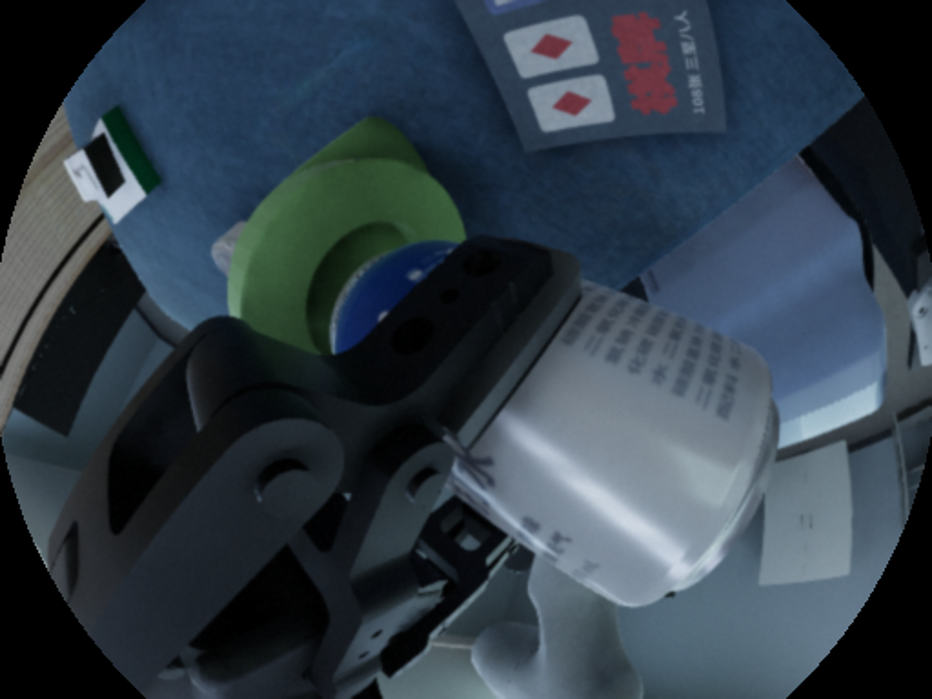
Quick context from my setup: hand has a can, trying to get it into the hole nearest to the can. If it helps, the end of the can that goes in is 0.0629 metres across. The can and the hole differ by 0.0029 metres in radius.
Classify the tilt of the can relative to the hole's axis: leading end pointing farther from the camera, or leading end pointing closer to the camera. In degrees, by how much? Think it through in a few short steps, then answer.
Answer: Leading end at (394, 320)
50 mm back along its center line: (504, 380)
If it were straight, that would be at (505, 382)
The difference has a component of 2.1 px closer to the camera
At about 1.42 px/mm, that's 2.1 / 1.42 = 1.5 mm
Its back end leans asin(1.5 / 50) = 2° that way, so its leading end points farther from the camera
Answer: Farther, 2°

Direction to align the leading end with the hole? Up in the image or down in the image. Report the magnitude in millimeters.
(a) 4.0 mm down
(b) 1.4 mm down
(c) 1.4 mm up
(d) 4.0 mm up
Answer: d

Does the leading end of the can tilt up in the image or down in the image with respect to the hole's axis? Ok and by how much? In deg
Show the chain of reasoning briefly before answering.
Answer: Leading end at (394, 320)
50 mm back along its center line: (504, 380)
If it were straight, that would be at (505, 382)
The difference has a component of 1.7 px up in the image
At about 3.59 px/mm, that's 1.7 / 3.59 = 0.5 mm
Its back end leans asin(0.5 / 50) = 1° that way, so its leading end points down in the image
Answer: Down, 1°

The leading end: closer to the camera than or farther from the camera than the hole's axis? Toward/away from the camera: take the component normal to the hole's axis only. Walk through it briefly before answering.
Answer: Leading end at (394, 320), hole at (377, 299)
Gap along the axis ≈ 24.6 mm
Pushed straight in, it lands at (359, 300)
Its miss has a component of 16.2 px closer to the camera
Scale that way ≈ 1.79 px/mm
Offset = 16.2 / 1.79 = 9.1 mm
Answer: Closer
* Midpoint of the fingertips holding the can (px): (550, 362)
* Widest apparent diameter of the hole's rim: 156 px
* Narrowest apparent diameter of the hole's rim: 119 px
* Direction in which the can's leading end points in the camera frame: [-0.74, -0.38, 0.56]
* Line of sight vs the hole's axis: 40°
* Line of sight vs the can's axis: 43°
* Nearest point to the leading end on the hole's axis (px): (414, 318)
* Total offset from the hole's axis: 9.9 mm
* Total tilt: 2°
